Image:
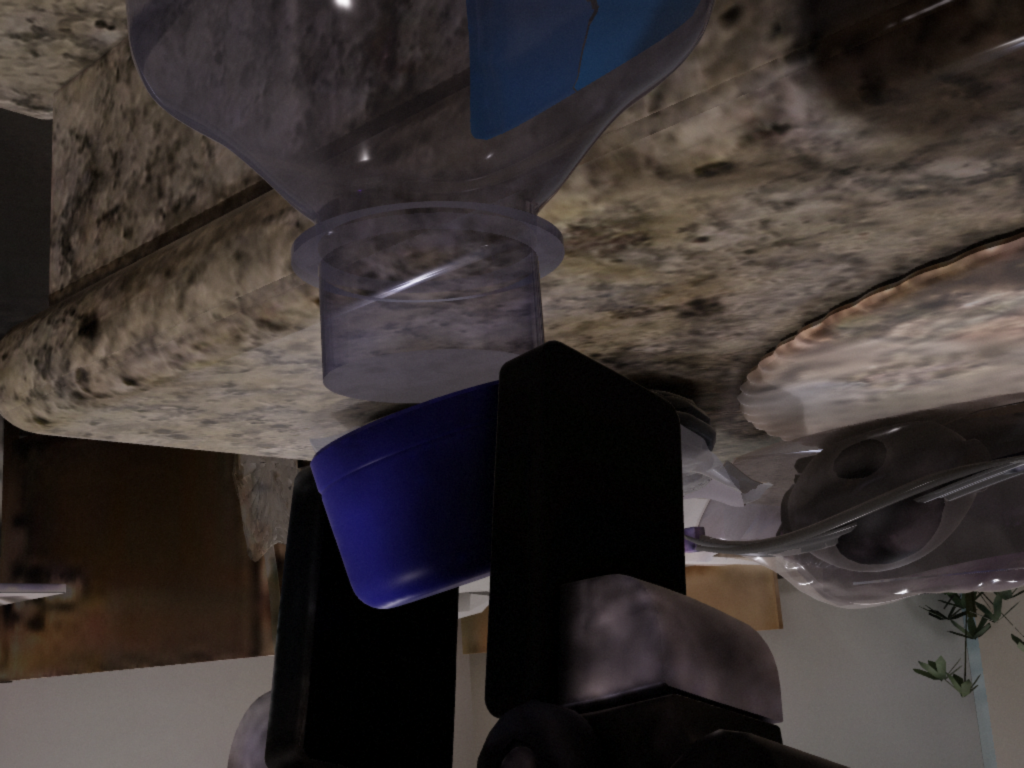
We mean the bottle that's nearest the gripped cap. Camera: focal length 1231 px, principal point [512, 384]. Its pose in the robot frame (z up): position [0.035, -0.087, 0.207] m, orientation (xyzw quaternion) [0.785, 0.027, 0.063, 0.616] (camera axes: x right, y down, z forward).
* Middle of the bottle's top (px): [435, 378]
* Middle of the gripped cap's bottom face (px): [439, 419]
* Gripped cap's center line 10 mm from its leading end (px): [467, 501]
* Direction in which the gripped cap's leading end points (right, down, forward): [-0.33, -0.93, 0.16]
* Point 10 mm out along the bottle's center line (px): [440, 463]
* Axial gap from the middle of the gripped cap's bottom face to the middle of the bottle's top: 4.9 mm
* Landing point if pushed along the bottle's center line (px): [437, 377]
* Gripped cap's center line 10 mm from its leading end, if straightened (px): [444, 505]
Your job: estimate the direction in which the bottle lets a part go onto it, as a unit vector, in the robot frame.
[0.00, 0.00, -1.00]
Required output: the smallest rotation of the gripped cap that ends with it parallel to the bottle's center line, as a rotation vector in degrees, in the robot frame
[-2, -16, 0]
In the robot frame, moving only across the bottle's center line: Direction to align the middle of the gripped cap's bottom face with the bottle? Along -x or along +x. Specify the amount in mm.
0.2 mm -x
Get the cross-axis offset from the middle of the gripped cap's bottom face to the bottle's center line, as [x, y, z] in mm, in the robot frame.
[-0.2, -0.5, 0.0]
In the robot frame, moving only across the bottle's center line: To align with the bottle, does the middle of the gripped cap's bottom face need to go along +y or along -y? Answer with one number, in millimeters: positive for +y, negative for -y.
-0.5
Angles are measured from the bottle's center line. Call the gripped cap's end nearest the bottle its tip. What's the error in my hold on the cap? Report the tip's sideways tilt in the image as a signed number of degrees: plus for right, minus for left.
-15.4°
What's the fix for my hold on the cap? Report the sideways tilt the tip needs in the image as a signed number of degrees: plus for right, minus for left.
15.4°
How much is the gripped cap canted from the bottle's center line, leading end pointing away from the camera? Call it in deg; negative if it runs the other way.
-3.1
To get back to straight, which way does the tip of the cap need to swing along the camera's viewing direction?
Away from the camera
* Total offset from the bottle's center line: 0.5 mm
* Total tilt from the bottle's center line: 15.7 degrees
